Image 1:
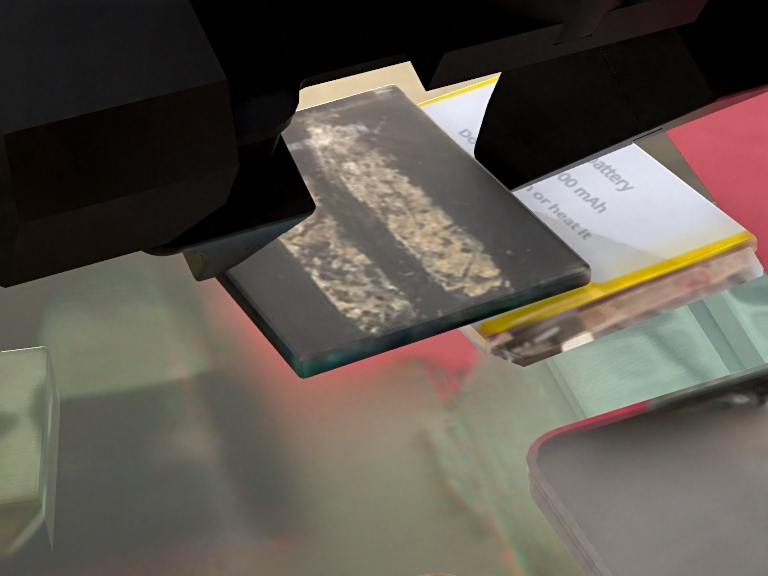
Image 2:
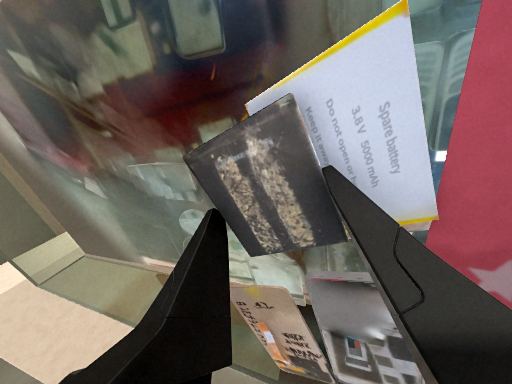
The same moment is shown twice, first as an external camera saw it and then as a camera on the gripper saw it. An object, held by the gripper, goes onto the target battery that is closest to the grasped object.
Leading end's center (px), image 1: (351, 228)
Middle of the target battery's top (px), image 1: (511, 188)
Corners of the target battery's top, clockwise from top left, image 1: (281, 146), (533, 61), (761, 234), (484, 341)
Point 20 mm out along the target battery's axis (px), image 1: (506, 101)
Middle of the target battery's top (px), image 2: (338, 160)
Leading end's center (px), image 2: (266, 195)
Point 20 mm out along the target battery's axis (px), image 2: (343, 176)
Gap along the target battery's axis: 6.5 mm
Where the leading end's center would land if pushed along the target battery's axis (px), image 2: (269, 190)
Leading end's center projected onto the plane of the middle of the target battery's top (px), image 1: (354, 257)
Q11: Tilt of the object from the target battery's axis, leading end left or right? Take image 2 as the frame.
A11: Left
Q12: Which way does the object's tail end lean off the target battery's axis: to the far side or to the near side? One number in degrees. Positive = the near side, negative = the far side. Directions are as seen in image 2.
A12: -0.9
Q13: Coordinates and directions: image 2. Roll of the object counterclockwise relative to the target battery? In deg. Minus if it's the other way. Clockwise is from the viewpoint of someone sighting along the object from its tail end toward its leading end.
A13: +0.5
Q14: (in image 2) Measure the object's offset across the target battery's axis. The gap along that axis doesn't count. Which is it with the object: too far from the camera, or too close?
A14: Too far from the camera, 24.3 mm.
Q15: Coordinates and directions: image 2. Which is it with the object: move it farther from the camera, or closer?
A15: Move it closer to the camera, 24.3 mm.
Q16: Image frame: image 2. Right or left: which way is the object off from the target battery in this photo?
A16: It's off to the left.
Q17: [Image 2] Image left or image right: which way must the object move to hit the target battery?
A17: Image right
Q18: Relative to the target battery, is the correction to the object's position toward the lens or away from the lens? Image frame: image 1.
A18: Away from the lens
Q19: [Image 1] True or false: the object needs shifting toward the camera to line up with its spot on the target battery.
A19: False
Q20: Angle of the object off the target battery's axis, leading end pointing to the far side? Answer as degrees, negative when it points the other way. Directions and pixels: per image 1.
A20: +1.4
